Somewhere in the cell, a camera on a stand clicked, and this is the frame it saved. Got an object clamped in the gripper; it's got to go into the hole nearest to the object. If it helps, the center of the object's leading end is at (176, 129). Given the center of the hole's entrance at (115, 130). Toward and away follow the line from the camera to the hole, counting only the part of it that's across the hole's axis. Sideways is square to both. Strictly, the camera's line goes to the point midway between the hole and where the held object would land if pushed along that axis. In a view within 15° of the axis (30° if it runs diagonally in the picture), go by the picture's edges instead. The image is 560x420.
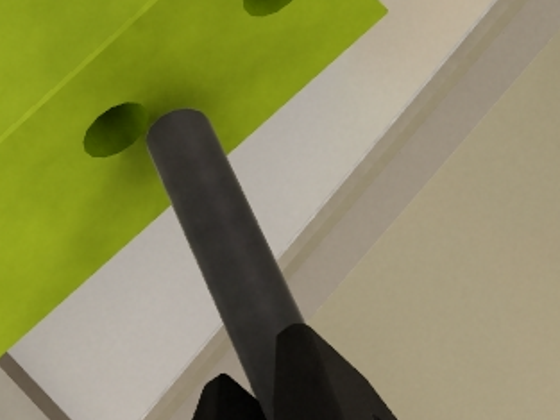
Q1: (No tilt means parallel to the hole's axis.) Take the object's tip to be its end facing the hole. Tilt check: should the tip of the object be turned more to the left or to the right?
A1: left

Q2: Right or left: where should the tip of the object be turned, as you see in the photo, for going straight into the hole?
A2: left

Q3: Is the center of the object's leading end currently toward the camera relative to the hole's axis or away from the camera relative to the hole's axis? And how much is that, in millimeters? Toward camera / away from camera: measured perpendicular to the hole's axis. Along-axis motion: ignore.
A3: Away, 4 mm

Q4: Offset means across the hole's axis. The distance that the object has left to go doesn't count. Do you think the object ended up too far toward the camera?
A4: No

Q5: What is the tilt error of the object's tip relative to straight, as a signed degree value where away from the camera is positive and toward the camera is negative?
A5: +6°
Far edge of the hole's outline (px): (128, 147)
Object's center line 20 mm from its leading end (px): (226, 240)
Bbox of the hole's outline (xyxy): [83, 102, 147, 157]
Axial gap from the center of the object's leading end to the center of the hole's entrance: 3 mm
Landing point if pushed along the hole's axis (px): (165, 115)
